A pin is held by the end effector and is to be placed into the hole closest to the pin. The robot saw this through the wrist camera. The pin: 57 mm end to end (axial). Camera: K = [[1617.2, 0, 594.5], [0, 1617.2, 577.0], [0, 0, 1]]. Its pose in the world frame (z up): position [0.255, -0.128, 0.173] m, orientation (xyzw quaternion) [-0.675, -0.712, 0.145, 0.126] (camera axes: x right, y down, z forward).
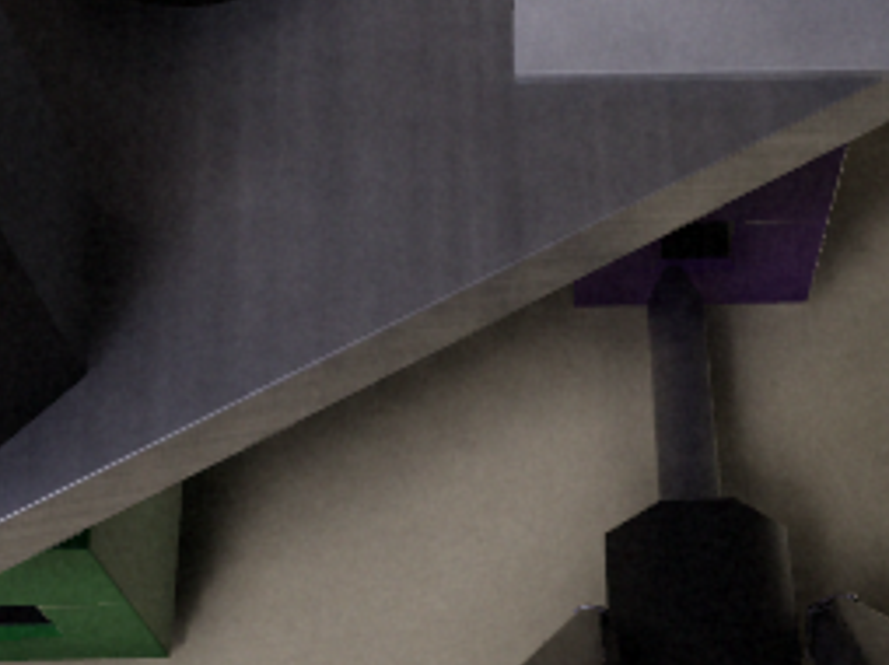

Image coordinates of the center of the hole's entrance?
x=697, y=245
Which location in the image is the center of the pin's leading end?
x=672, y=271
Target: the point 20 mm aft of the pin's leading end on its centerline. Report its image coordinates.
x=686, y=453
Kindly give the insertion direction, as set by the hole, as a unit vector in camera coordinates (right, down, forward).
[-0.02, -0.93, 0.36]
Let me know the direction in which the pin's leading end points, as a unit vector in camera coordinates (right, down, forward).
[-0.03, -0.84, 0.54]
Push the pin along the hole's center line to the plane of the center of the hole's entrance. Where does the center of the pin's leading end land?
x=671, y=260
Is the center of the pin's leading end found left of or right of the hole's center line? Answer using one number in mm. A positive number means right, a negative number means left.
-2.3
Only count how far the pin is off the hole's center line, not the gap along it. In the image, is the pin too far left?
Yes
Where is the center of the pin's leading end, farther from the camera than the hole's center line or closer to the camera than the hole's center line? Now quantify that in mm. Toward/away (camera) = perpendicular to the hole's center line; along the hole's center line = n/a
2.2 mm farther
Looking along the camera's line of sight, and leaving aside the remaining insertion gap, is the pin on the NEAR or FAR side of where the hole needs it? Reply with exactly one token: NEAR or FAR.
FAR
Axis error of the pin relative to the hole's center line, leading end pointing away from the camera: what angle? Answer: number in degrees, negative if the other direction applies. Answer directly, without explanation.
11
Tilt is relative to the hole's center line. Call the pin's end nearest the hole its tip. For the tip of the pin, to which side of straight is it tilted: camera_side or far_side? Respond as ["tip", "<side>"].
["tip", "far_side"]
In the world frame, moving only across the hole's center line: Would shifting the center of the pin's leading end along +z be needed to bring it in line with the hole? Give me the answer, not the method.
Yes
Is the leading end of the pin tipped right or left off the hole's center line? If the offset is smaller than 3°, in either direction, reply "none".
none
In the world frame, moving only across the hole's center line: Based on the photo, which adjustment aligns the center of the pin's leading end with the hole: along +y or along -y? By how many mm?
2.2 mm +y
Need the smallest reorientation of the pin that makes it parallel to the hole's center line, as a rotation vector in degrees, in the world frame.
[-1, 11, -1]
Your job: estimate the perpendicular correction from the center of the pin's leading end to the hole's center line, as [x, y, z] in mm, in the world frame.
[-0.1, 2.2, 2.3]
